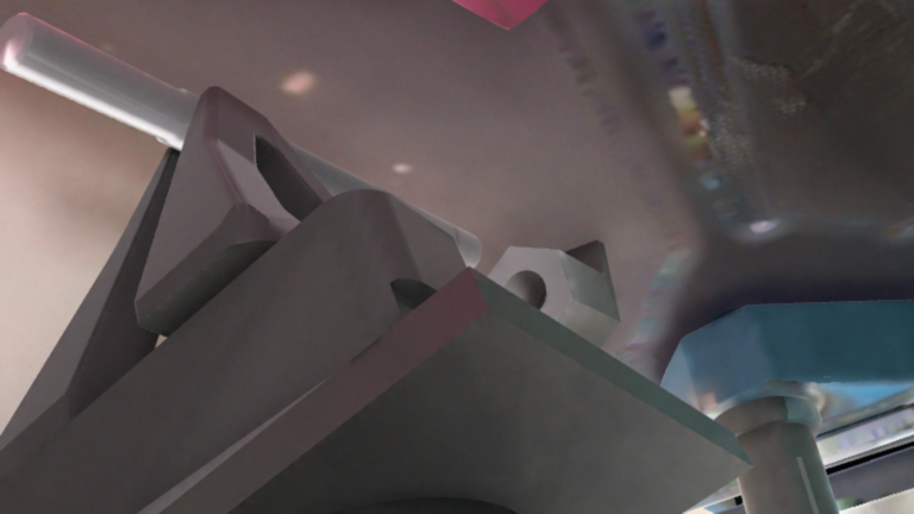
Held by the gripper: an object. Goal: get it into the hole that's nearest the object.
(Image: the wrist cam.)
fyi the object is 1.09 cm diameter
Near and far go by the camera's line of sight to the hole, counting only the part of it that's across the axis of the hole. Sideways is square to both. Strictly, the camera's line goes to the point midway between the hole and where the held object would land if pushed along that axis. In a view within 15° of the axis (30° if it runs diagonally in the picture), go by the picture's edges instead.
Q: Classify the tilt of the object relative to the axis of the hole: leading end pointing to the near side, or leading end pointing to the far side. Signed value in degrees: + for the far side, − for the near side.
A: 1
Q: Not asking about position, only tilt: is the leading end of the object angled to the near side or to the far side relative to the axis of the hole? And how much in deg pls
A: 1° to the far side
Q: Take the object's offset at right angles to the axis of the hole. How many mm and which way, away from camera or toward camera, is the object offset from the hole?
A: 7.4 mm away from the camera.
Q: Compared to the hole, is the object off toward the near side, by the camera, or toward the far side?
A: Toward the far side, 7.4 mm.
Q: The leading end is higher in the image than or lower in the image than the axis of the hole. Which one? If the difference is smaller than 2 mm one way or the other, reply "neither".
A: higher
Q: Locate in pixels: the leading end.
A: [465, 253]
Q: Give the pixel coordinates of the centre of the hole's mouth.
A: [524, 294]
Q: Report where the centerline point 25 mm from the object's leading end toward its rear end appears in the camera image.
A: [413, 229]
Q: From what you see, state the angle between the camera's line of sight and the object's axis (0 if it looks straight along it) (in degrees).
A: 35
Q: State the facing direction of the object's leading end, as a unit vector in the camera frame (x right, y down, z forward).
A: [0.53, 0.24, 0.81]
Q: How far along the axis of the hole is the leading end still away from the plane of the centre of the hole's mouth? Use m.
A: 0.0237 m
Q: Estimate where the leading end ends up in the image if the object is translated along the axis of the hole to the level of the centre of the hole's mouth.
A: [509, 274]
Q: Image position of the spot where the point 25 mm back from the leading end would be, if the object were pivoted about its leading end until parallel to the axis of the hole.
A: [413, 228]
